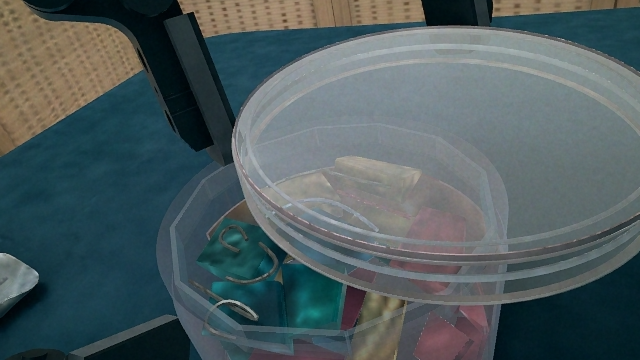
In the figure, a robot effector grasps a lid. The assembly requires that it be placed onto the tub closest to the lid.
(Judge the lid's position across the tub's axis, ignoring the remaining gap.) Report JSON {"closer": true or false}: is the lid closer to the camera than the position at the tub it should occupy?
{"closer": true}

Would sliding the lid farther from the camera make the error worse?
No

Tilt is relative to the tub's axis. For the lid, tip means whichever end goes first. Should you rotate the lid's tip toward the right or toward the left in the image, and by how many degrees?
Toward the right, 3°

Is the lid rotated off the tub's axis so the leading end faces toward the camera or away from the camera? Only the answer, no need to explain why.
away
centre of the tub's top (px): (325, 199)
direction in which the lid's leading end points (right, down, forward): [0.12, 0.78, 0.62]
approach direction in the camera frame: [0.16, 0.81, 0.56]
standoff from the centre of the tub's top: 15 mm
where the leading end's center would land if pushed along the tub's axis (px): (433, 189)
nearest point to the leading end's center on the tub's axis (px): (317, 154)
